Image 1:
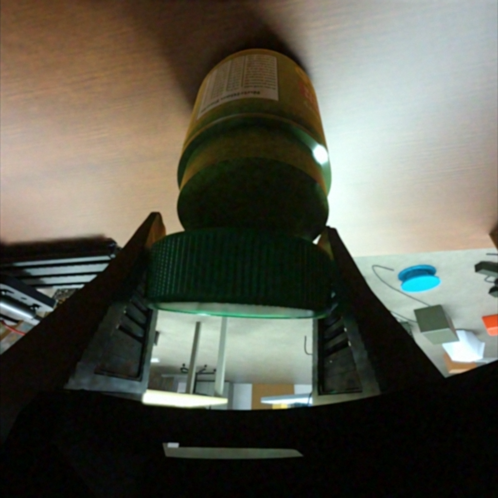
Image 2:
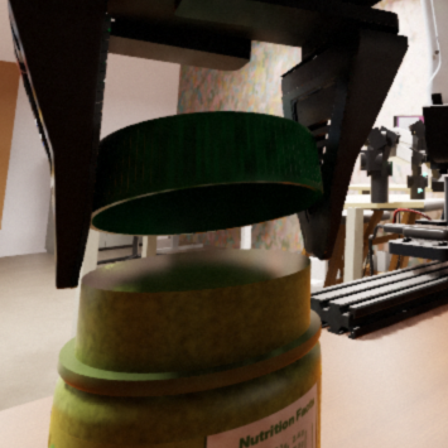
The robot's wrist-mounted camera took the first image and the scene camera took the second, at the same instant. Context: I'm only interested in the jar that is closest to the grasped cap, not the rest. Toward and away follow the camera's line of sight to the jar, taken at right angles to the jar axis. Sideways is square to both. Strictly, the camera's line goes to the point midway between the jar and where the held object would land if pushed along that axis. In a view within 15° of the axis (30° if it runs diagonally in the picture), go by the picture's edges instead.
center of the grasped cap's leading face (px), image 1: (241, 260)
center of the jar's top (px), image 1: (252, 221)
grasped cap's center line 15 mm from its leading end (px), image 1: (238, 298)
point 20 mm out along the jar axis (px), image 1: (250, 264)
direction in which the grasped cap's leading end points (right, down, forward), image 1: [0.05, -0.95, 0.30]
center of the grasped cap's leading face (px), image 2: (214, 212)
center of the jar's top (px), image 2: (205, 265)
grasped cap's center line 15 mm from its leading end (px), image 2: (212, 165)
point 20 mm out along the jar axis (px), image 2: (209, 194)
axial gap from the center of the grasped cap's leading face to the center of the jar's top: 14.3 mm
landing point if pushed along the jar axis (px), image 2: (211, 260)
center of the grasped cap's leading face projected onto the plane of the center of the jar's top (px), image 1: (243, 231)
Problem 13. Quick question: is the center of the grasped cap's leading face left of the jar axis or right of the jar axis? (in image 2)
right
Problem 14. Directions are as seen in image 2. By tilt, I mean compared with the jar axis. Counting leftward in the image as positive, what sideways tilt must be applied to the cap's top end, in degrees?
-5°
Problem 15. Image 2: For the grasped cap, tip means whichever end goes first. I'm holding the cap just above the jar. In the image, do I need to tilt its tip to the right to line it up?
No
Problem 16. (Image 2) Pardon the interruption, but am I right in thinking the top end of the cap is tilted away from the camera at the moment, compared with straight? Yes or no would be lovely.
Yes
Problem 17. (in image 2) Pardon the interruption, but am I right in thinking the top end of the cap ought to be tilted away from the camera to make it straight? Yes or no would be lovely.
No
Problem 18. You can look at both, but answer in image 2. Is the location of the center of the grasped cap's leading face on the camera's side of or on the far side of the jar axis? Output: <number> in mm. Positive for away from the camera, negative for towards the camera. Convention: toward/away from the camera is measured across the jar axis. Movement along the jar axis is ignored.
7.6
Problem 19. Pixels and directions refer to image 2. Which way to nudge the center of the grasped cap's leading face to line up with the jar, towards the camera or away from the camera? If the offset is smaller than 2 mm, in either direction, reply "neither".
towards
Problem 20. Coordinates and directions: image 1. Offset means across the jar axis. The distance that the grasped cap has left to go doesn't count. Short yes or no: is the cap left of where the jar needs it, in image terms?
Yes
